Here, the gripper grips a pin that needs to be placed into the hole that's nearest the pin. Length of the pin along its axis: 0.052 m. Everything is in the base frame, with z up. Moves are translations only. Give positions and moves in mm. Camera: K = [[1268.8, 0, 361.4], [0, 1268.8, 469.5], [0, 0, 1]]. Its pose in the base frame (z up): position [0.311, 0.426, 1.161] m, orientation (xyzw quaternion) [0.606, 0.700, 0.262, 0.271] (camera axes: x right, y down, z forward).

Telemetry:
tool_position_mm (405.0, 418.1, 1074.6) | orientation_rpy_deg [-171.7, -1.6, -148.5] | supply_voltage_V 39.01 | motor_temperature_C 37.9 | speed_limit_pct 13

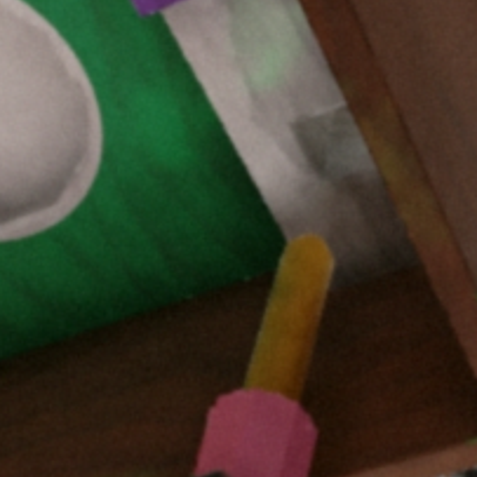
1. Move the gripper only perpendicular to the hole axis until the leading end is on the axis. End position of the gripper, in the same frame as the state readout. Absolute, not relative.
(395.5, 419.6, 1074.6)
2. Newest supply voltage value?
39.01 V
